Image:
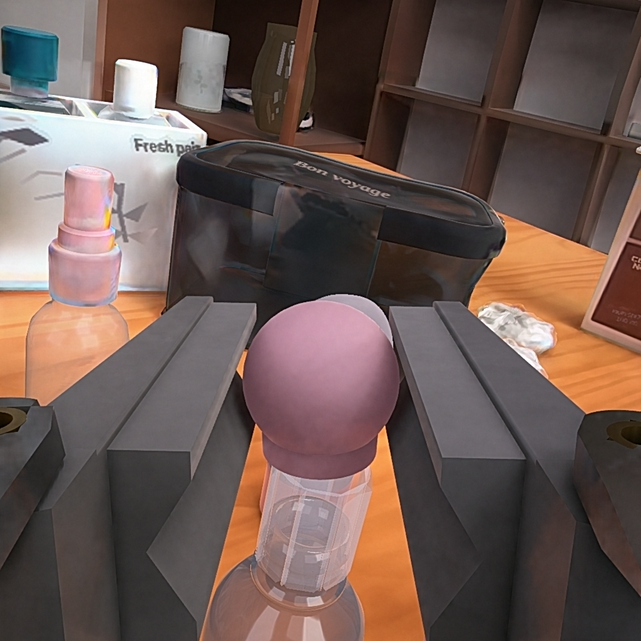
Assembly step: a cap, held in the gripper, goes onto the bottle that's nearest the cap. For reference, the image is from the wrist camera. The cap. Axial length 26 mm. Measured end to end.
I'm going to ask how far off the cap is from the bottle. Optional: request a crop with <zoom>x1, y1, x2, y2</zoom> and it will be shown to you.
<zoom>100, 240, 480, 620</zoom>
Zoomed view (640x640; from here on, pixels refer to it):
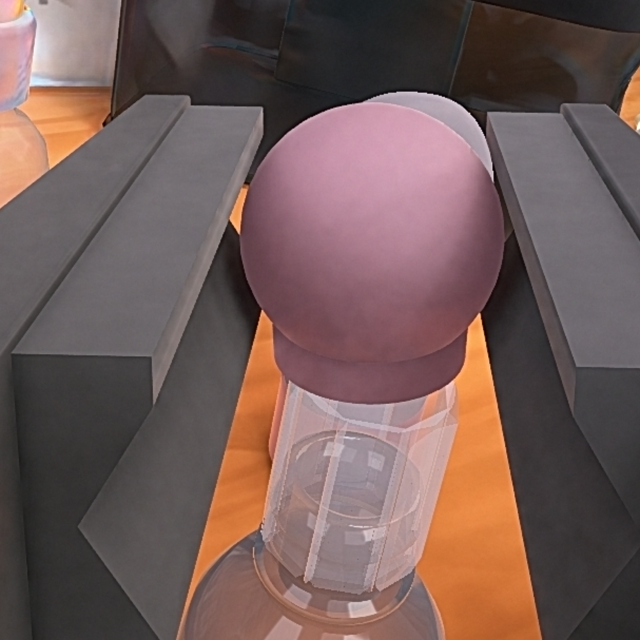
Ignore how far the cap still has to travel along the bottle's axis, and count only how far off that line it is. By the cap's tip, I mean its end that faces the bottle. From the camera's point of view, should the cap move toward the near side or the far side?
Toward the far side.
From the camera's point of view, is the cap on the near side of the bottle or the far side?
The near side.
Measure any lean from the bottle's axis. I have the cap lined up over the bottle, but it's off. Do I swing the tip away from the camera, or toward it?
Away from the camera.
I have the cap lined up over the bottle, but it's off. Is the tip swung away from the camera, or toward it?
Toward the camera.
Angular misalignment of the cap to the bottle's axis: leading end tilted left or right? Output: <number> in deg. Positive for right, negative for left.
10
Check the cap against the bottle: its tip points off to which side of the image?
Right
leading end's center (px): (369, 351)
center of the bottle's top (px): (376, 378)
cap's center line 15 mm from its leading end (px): (372, 215)
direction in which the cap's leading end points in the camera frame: [-0.02, 0.94, 0.34]
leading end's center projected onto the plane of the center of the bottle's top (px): (360, 390)
